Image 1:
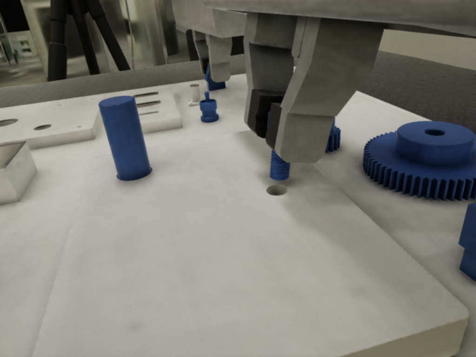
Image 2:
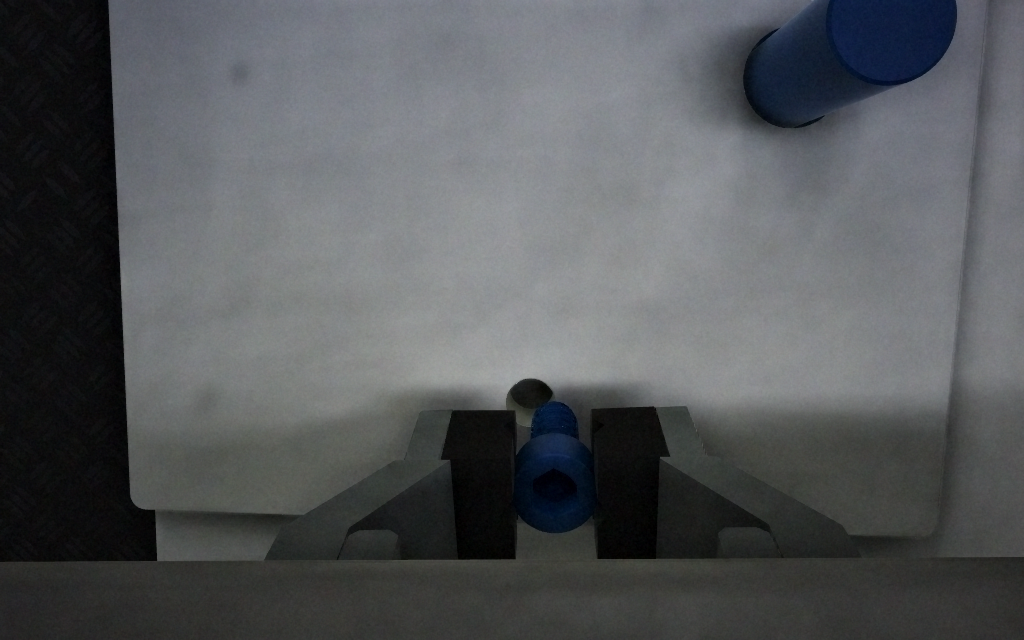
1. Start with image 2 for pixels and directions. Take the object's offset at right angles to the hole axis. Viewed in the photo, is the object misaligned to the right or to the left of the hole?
Right
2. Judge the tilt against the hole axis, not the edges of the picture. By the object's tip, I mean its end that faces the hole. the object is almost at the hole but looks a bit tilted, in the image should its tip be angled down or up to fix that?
its tip should be angled down.
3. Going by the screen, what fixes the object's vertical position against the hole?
Bring it higher
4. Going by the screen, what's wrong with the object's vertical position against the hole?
It's low
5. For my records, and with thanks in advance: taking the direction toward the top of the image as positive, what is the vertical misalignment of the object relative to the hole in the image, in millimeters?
-3 mm
